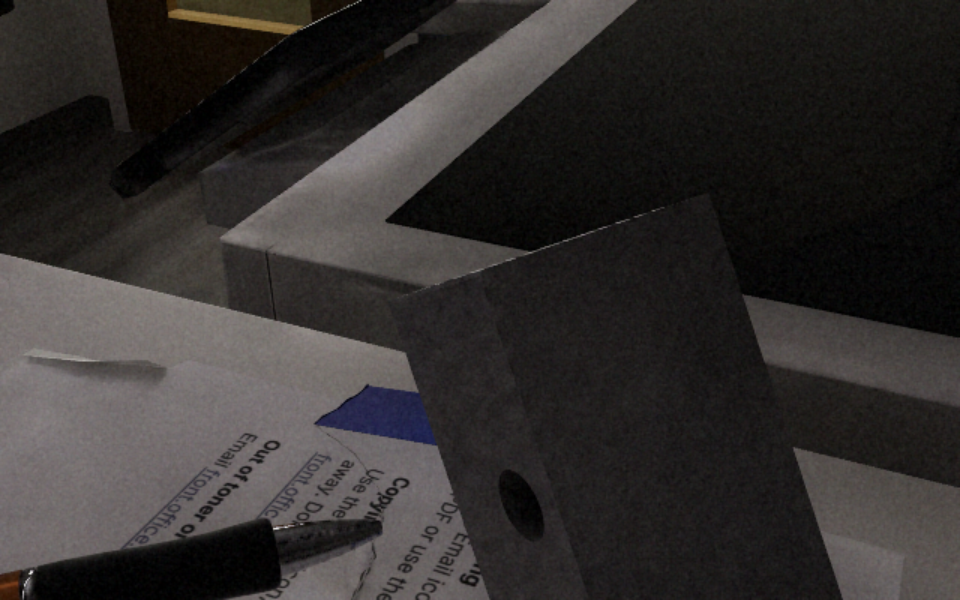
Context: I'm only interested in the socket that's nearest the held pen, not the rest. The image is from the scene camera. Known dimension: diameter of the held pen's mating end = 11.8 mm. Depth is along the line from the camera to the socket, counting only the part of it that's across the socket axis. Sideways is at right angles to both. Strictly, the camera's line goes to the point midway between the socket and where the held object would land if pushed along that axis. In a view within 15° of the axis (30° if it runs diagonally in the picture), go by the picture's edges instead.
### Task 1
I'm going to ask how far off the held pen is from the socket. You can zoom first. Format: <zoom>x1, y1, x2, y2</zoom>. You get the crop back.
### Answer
<zoom>60, 20, 640, 600</zoom>
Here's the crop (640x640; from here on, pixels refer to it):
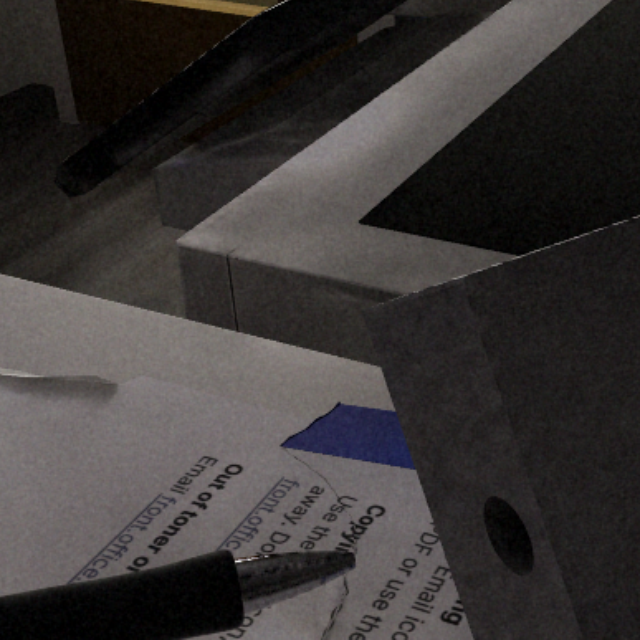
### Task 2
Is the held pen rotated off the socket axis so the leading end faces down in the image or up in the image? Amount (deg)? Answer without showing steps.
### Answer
Down, 12°
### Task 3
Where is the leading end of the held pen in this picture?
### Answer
[354, 560]
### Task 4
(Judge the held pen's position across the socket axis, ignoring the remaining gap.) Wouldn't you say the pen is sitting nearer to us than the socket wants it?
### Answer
Yes
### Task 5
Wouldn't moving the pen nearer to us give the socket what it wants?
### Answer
No
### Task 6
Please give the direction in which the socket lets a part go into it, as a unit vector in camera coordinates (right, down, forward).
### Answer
[0.83, -0.30, 0.48]
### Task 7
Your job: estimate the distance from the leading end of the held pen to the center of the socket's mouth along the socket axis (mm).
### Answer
28.0 mm
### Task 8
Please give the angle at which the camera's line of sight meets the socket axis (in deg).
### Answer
64°
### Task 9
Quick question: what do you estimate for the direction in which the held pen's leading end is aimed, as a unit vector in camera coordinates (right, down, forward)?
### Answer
[0.94, -0.15, 0.32]
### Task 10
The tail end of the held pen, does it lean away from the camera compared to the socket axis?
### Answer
Yes
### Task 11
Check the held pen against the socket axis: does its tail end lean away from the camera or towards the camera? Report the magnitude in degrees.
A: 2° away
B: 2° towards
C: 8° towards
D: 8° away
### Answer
D
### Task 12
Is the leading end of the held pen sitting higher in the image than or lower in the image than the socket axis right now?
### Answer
Higher
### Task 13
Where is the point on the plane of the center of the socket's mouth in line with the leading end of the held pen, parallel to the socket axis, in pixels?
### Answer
[502, 491]
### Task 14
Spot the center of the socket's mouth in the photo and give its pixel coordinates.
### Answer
[508, 536]
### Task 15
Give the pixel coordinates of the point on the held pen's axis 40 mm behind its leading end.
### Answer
[81, 623]
